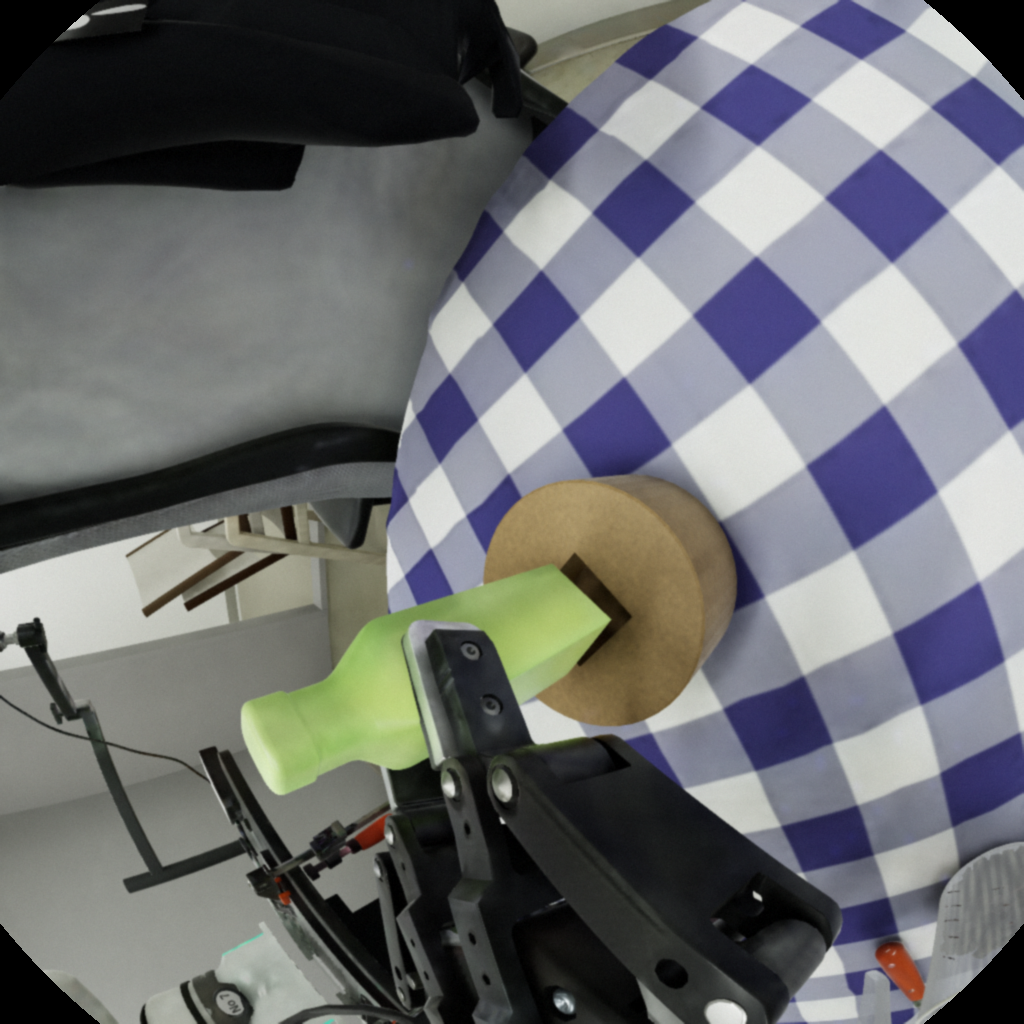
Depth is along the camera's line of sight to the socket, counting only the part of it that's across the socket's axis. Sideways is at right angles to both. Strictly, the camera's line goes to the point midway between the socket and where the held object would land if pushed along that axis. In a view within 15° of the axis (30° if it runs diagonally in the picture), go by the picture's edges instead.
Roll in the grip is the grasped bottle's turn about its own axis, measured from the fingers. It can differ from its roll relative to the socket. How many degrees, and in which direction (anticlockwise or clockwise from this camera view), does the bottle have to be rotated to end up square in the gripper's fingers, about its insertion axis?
3°, clockwise
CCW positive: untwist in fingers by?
-3°
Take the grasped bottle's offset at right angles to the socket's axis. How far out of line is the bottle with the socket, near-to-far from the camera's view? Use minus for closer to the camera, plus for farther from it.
+2.5 mm
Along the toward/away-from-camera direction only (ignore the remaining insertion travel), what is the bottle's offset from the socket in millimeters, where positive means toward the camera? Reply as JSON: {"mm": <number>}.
{"mm": -2.5}
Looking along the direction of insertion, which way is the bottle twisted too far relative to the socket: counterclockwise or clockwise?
counterclockwise
